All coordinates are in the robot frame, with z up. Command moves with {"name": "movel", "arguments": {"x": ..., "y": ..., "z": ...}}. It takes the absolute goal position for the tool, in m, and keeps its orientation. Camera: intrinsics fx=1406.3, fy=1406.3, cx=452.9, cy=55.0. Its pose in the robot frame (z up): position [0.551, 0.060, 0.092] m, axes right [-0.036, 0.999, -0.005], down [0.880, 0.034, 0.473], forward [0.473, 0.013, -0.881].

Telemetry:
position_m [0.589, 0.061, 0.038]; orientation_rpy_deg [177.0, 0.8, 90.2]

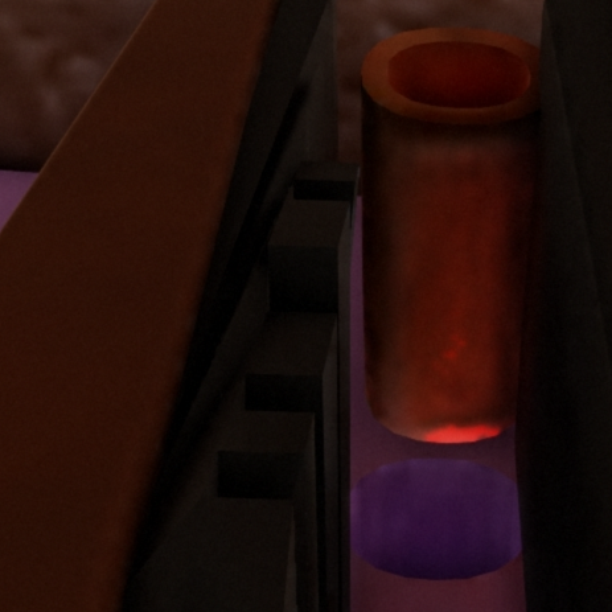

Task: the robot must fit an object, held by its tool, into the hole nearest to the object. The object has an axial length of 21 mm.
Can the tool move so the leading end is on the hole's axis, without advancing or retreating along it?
{"name": "movel", "arguments": {"x": 0.589, "y": 0.061, "z": 0.038}}
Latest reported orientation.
[177.0, 0.8, 90.2]
